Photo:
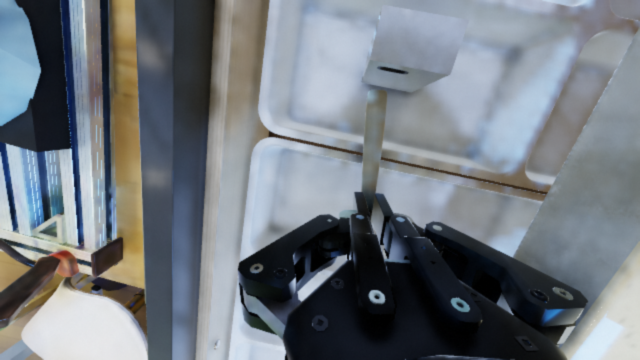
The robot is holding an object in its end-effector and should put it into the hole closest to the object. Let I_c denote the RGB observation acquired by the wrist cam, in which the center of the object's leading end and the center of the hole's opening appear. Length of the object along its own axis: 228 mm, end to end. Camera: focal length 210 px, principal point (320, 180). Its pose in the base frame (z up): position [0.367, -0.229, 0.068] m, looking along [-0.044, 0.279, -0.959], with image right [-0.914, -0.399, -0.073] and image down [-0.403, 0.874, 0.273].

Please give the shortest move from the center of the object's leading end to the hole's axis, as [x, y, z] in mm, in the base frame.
[-5.3, -1.1, 7.1]
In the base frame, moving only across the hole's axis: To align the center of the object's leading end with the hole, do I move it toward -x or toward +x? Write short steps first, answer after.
Move to the right ≈ 6.5 mm, along [-0.96, -0.21, 0.17]
Move further from the camera ≈ -6.1 mm, along [-0.16, -0.03, -0.99]
x: 6.5 × -0.96 + -6.1 × -0.16 = -5.3 mm
Final answer: -x
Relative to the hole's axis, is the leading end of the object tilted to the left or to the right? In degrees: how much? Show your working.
Leading end at (377, 90)
50 mm back along its center line: (371, 158)
If it were straight, that would be at (360, 156)
The difference has a component of 11.0 px to the right
At about 1.3 px/mm, that's 11.0 / 1.3 = 8.5 mm
Its tail end leans asin(8.5 / 50) = 10° that way, so its leading end points to the left
Final answer: left, 10°
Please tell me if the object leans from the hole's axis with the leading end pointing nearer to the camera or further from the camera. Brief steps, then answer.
If it were straight, the object would be seen about 81° from end-on
It's seen about 75° from end-on
Its tail end leans 81 - 75 = 6° nearer to the camera, so its leading end points further from the camera
Final answer: further
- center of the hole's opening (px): (392, 70)
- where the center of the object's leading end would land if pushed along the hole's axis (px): (382, 71)
